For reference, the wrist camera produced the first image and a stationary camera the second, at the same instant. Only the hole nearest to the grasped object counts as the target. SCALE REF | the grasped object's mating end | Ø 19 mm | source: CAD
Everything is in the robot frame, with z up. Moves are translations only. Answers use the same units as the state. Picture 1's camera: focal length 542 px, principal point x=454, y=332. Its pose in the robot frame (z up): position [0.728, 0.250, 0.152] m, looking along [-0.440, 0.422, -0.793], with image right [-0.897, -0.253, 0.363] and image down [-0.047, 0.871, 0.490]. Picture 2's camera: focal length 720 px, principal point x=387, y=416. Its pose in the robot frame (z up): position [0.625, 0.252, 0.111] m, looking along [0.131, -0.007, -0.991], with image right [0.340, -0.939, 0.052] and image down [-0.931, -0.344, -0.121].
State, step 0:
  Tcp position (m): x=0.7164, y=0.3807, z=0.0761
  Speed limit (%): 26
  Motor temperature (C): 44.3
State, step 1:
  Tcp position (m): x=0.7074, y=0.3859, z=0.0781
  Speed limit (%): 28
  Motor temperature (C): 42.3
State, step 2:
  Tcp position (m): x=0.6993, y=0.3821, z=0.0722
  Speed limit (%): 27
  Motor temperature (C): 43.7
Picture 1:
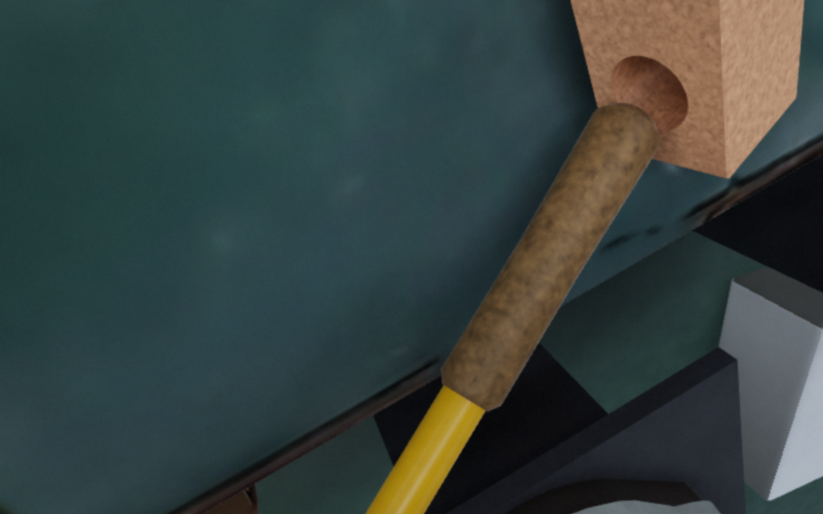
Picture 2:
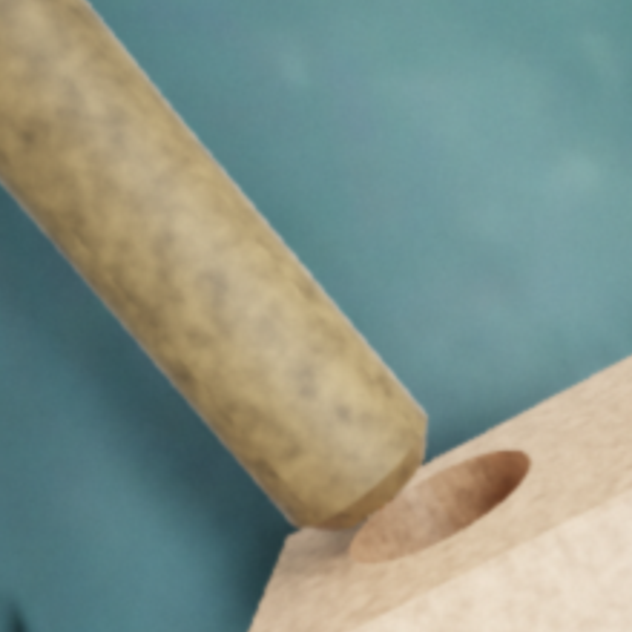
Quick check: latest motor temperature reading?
43.7 C
